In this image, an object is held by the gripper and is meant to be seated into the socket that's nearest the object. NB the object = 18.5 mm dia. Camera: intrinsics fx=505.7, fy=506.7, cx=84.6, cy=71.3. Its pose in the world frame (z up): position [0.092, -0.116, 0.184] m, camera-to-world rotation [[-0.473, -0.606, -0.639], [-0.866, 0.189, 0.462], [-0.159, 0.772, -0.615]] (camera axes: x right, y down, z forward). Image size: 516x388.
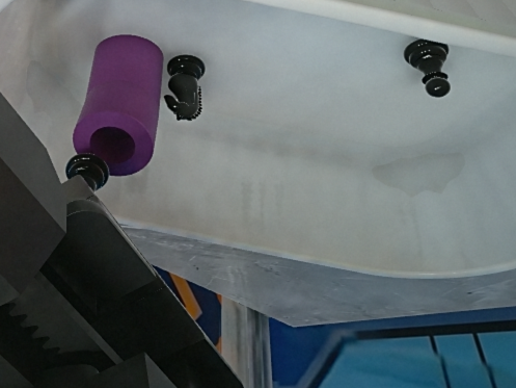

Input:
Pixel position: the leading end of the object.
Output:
(87, 169)
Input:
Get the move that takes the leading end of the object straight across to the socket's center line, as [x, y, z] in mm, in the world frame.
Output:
[5.1, -12.7, -3.3]
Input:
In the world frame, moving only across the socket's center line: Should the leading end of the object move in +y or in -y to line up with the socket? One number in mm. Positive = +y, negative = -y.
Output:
-12.7
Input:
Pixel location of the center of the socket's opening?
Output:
(112, 145)
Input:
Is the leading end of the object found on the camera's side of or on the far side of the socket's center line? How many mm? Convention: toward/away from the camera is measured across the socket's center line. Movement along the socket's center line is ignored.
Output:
12.1 mm to the far side
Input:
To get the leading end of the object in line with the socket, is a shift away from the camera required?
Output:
No
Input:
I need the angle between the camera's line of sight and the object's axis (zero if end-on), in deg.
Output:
40
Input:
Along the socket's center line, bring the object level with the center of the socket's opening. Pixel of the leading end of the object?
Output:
(90, 161)
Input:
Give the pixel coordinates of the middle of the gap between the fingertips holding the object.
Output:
(84, 195)
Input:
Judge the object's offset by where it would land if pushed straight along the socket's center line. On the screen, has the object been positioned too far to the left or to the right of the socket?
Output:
It has been positioned too far to the left.
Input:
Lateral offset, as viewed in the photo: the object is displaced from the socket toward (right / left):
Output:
Left
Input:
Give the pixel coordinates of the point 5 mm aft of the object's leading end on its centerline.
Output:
(86, 177)
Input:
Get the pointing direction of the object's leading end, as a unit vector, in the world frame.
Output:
[-0.35, 0.18, -0.92]
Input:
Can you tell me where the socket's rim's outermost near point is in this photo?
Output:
(117, 127)
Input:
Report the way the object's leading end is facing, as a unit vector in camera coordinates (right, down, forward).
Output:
[0.16, -0.46, 0.87]
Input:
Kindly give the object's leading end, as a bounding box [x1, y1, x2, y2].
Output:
[66, 151, 109, 186]
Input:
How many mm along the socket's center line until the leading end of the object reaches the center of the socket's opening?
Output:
5.2 mm
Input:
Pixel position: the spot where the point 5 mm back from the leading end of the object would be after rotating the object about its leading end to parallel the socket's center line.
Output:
(85, 177)
